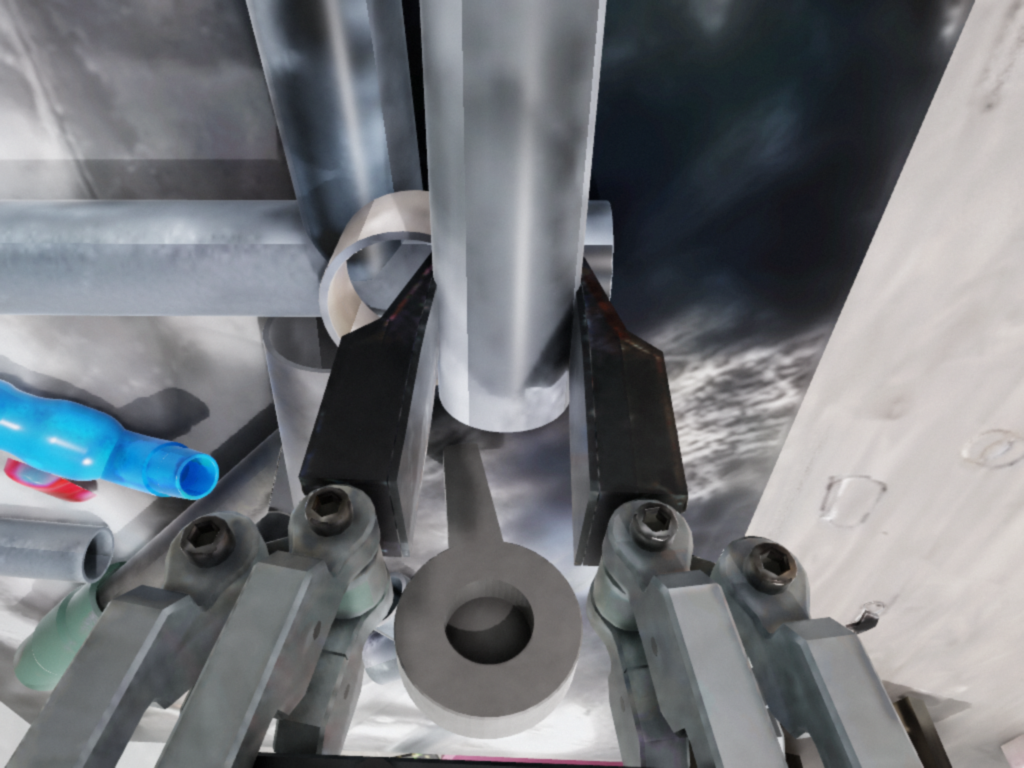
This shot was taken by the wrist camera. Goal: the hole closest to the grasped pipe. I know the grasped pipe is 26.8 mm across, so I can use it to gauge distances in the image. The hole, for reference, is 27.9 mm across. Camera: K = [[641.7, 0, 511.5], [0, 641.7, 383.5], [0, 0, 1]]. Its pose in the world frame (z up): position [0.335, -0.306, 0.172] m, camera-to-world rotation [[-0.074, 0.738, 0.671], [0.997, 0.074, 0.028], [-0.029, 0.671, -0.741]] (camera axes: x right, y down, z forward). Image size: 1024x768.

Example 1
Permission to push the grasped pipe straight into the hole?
No. Tilt the grasped pipe's rear end 8° to the near side, pivoting on its leading end. Shift the grasped pipe 1.8 mm to the far side. Then guide it straight in.
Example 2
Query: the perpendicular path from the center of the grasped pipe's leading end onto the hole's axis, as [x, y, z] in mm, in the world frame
[0.0, -0.3, -1.8]
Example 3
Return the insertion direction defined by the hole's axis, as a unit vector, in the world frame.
[1.00, 0.02, 0.00]
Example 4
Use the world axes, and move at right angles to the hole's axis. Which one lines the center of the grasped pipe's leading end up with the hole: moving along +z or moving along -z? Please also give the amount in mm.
1.8 mm -z
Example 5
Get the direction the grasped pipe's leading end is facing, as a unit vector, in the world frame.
[0.99, 0.05, 0.14]
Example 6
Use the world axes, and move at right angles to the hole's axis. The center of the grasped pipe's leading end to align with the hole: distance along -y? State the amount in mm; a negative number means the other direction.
0.3
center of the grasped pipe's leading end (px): (504, 392)
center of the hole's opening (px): (489, 619)
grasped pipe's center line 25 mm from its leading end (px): (507, 280)
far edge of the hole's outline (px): (491, 579)
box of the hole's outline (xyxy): [443, 579, 533, 664]
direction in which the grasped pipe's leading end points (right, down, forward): [-0.02, 0.83, 0.56]
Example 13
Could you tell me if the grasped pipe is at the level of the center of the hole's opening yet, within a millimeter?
no
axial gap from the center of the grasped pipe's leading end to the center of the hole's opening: 98.1 mm
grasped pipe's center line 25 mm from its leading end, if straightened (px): (511, 290)
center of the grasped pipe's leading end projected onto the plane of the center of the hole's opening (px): (489, 625)
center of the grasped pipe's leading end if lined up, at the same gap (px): (503, 386)
